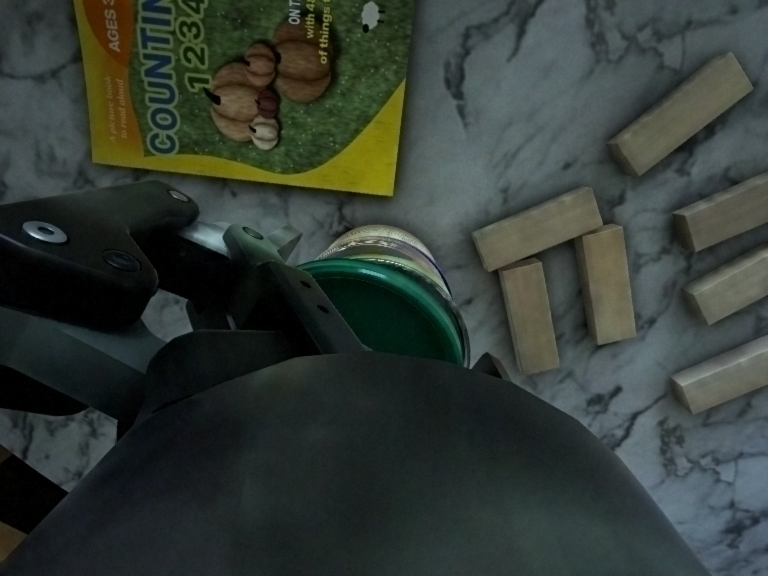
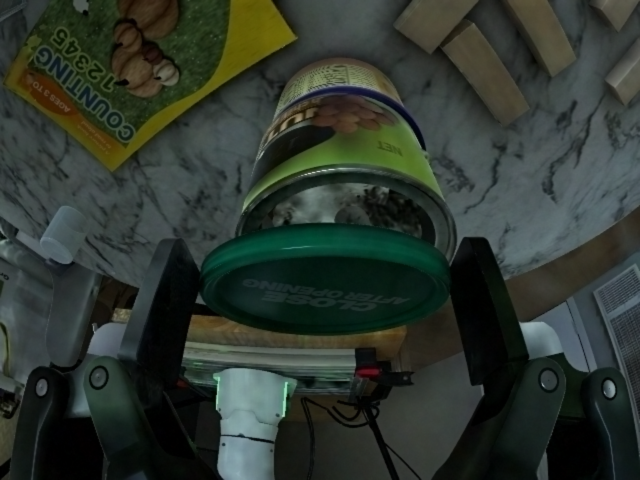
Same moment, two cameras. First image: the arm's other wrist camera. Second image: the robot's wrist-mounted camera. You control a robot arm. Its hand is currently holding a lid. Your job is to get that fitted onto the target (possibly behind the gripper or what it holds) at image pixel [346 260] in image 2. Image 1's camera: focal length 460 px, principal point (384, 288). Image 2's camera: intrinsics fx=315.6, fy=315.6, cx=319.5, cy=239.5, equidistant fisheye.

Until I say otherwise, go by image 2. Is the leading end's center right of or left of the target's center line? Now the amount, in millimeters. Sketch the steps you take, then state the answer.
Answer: Leading end at (325, 288), target at (346, 260)
Gap along the axis ≈ 12.3 mm
Pushed straight on, it lands at (325, 261)
Its miss has a component of 20.8 px left
Scale that way ≈ 2.65 px/mm
Offset = 20.8 / 2.65 = 7.8 mm
Final answer: 7.8 mm left

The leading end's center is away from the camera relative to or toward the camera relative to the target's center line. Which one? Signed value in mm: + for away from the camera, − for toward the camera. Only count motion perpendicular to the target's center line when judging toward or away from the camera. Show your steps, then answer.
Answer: Image 2: leading end at (325, 288), target at (346, 260)
Image 1: leading end at (349, 361), target at (368, 358)
Let g be the gap along the axis, d the offset away from image 2's camera, and s the offset to the right in image 2
s ≈ -7.8 mm
In image 2 it looks 9.7 mm out along the axis: 0.8 g + 0.6 d + 0.02 s = 9.7
In image 1 it looks 2.3 mm out along the axis: 0.42 g + 0.83 d + 0.37 s = 2.3
Solving: g = 12.3 mm, d = 0.0 mm
Final answer: 0.0

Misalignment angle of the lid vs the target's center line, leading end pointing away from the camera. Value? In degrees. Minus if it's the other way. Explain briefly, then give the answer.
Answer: If it were straight, the lid would be seen about 58° from end-on
It's seen about 69° from end-on
Its tail end leans 69 - 58 = 11° away from the camera, so its leading end points toward the camera
Final answer: -11
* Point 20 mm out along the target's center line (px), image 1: (365, 380)
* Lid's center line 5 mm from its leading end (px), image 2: (325, 302)
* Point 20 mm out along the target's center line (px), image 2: (348, 307)
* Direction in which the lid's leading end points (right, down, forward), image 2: [0.00, -0.87, 0.49]
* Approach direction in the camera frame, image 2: [0.02, -0.76, 0.65]
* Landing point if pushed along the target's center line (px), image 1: (352, 349)

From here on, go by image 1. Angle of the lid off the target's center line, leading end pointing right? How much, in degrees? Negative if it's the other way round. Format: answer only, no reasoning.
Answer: 4

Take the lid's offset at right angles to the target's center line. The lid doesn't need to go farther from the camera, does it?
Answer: Yes, it does.
